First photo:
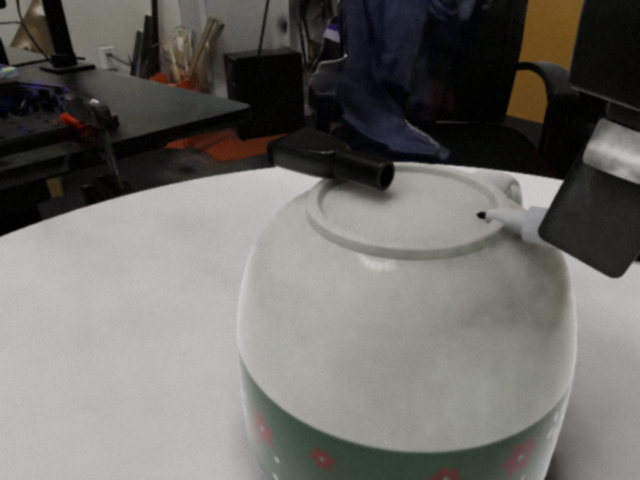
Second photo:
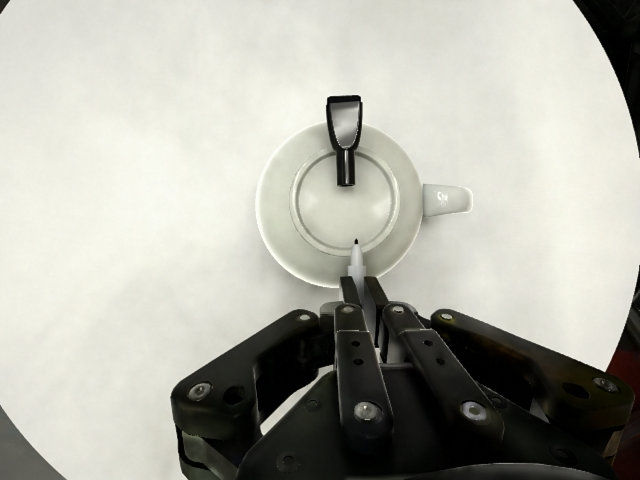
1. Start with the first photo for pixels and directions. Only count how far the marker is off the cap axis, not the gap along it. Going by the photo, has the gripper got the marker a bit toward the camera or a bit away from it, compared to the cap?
A bit away from the camera, 8.0 mm.
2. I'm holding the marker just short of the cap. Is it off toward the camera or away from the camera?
It's off away from the camera.
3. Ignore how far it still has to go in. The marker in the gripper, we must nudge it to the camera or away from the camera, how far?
To the camera, 8.0 mm.
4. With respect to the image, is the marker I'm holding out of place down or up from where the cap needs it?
down
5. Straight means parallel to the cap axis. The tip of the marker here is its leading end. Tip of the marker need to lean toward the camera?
Yes
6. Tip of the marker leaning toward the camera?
No
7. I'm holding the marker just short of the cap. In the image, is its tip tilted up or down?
Down
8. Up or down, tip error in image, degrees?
Down 6.3°
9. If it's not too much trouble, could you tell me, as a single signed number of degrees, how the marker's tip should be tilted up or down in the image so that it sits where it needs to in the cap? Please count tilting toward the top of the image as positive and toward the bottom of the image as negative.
+6.3°
